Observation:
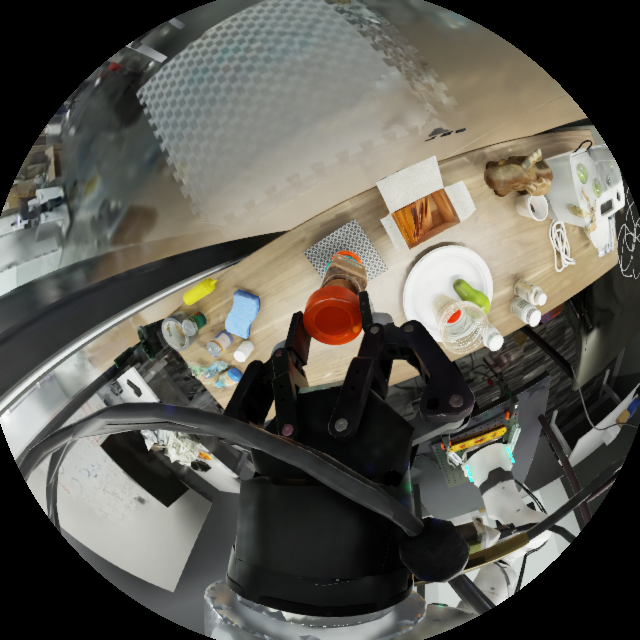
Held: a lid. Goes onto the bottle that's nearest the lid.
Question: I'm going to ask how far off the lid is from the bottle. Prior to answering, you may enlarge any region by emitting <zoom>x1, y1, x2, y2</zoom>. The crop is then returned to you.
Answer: <zoom>270, 250, 390, 370</zoom>
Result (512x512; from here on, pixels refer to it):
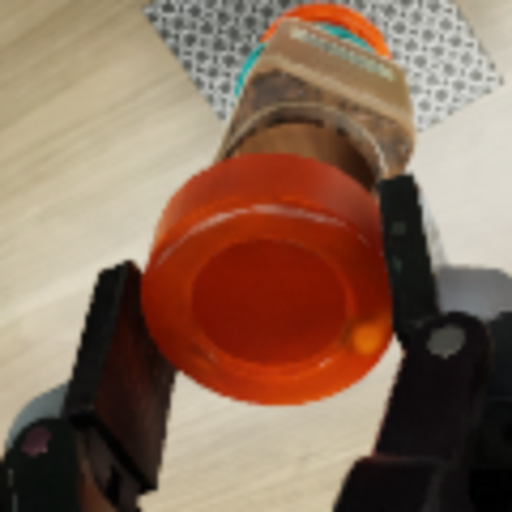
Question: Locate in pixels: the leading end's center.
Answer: (275, 262)
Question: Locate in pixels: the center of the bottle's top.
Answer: (300, 200)
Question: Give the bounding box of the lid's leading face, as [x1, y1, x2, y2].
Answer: [153, 152, 398, 359]
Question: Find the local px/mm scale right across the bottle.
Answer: 4.7
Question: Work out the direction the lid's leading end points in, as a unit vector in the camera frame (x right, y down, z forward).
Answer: [0.12, -0.56, 0.82]
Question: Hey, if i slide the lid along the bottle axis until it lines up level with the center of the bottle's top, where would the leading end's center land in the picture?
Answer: (289, 199)
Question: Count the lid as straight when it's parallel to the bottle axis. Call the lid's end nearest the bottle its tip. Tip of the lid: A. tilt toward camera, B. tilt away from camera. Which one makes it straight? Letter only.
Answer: B
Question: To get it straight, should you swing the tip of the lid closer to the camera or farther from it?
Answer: farther
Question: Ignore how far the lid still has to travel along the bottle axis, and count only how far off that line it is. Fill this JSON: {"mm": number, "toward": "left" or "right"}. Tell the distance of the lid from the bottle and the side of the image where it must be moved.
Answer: {"mm": 2.2, "toward": "right"}
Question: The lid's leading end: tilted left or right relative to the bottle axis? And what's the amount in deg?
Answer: left, 3°
